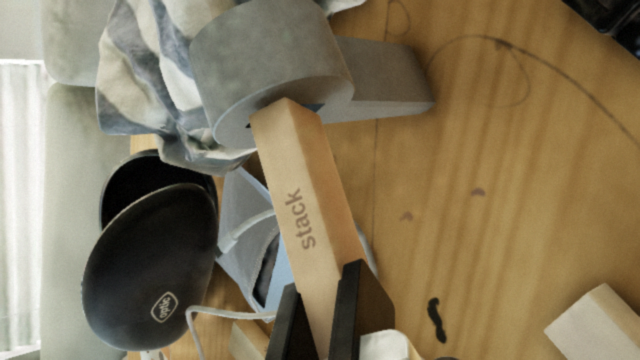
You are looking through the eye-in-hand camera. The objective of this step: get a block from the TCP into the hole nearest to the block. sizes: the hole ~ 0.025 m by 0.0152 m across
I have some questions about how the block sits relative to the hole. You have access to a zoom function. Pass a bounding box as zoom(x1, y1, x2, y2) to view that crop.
zoom(150, 40, 430, 320)
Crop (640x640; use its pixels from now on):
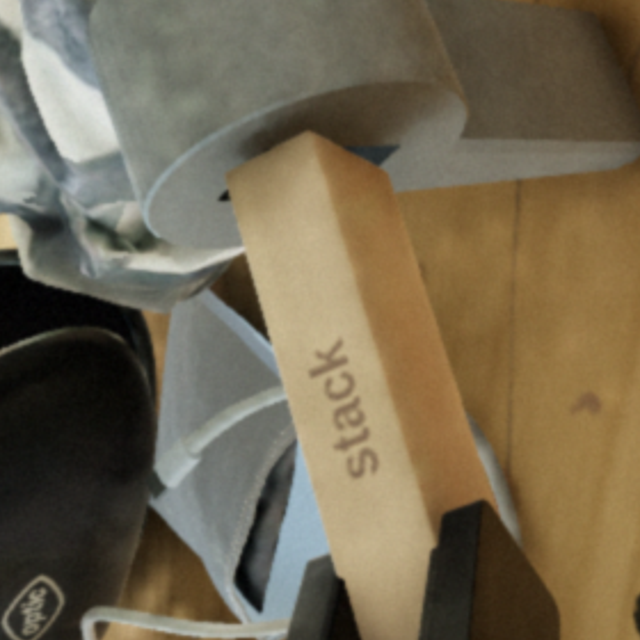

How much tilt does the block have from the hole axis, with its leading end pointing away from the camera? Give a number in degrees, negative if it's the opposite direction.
1

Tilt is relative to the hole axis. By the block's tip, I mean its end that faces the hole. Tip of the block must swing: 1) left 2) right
1

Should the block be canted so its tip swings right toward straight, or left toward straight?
Left

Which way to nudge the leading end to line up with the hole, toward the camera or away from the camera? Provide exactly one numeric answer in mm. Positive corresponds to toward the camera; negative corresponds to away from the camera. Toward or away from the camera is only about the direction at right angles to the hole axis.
-8.6

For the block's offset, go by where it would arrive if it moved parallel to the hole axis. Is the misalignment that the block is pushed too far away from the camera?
No

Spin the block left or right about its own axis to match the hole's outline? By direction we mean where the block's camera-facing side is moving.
left

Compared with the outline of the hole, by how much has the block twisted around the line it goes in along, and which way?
Clockwise, 27°.

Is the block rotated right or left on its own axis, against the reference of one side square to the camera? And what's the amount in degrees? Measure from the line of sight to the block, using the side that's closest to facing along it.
left, 24 degrees

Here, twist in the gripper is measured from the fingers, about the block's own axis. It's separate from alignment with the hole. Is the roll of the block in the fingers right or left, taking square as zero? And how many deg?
left, 1 degree

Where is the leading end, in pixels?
(308, 171)

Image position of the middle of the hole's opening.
(310, 172)

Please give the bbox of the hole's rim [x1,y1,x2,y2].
[215, 144, 402, 201]

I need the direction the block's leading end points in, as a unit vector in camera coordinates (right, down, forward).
[-0.29, -0.92, 0.26]

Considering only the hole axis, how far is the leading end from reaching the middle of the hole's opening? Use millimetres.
3.2 mm

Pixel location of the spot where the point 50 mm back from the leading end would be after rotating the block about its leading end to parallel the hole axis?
(434, 505)

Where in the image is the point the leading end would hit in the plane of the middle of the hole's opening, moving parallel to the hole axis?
(301, 151)
